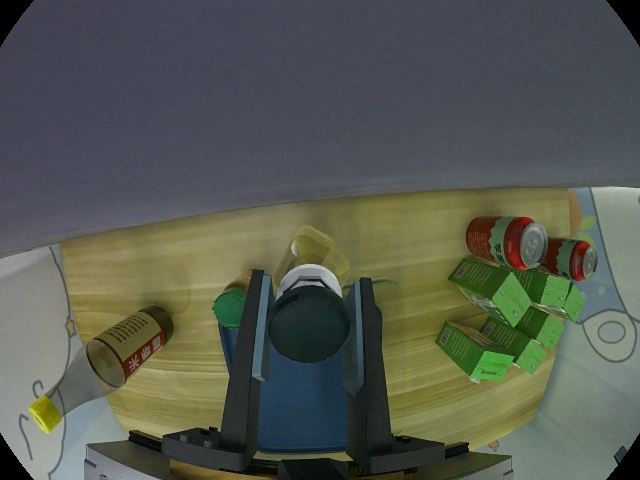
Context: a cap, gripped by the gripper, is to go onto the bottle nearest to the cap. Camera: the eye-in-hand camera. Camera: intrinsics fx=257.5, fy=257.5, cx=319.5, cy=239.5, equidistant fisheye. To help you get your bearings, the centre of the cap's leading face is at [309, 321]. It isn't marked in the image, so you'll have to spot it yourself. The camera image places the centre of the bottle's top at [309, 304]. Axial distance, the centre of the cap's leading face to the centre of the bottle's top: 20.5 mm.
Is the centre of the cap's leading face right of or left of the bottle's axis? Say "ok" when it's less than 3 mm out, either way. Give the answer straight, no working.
ok

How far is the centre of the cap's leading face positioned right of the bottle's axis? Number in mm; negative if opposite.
0.0

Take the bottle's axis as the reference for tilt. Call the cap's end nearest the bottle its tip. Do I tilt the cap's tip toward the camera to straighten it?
No.

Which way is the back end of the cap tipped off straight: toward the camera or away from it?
The back end is tipped away from the camera.

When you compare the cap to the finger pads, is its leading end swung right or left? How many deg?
0°
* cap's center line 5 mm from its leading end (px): [309, 327]
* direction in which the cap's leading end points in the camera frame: [-0.06, -0.17, 0.98]
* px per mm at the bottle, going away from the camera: 2.0
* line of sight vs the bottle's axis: 20°
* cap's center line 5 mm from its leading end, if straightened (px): [308, 326]
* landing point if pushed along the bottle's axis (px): [309, 304]
